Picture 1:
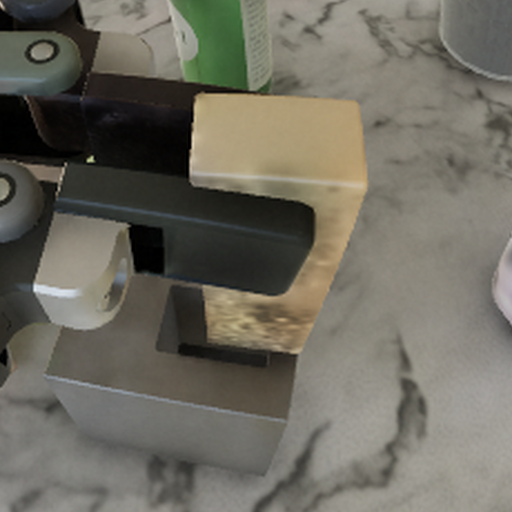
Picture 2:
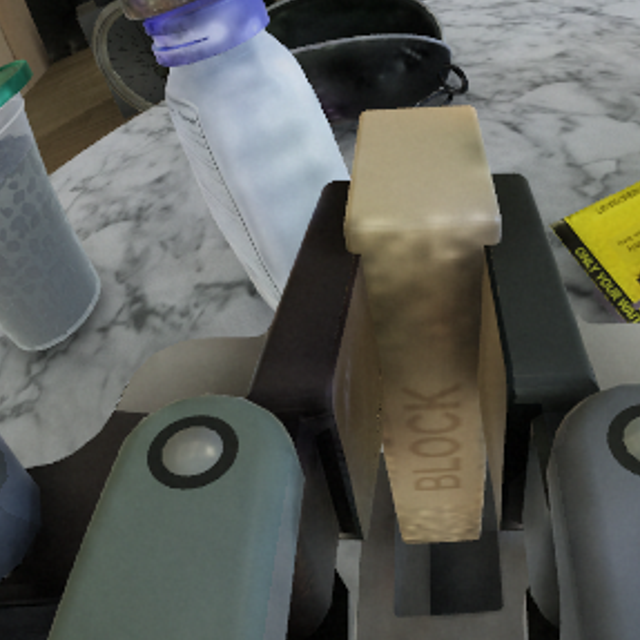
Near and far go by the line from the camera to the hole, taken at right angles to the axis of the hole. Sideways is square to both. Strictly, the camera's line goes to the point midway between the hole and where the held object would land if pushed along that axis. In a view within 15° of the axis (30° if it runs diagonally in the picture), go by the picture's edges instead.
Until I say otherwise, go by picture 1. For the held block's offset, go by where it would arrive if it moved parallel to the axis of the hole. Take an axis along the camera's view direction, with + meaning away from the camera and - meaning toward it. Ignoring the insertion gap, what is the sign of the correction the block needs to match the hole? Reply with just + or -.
+
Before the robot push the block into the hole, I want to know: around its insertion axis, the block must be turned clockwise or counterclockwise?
Clockwise
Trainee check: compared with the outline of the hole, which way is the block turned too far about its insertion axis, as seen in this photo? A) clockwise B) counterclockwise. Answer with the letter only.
B
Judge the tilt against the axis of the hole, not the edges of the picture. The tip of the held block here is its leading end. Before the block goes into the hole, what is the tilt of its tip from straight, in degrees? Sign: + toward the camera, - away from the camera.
-9°
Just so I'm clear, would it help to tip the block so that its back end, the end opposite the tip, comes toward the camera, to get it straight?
No
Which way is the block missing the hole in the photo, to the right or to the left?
It's missing it to the right.
